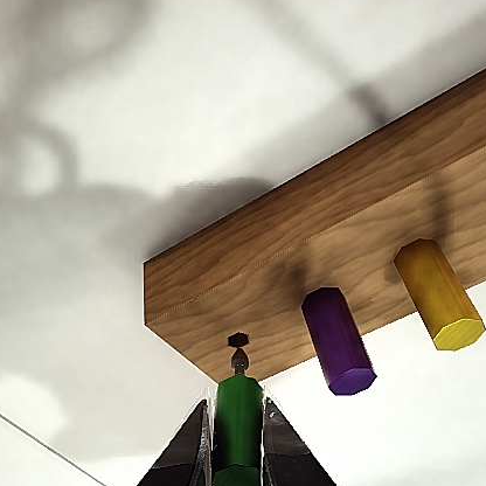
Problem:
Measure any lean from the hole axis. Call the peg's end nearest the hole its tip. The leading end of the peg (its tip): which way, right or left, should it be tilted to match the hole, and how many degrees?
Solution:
Left, 6°

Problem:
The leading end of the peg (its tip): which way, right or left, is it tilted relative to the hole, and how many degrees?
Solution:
Right, 6°

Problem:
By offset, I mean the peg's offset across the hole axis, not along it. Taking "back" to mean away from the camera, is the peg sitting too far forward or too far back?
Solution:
too far forward

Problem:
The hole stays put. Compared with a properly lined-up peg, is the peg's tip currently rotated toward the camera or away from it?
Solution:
The tip is rotated 14° away from the camera.
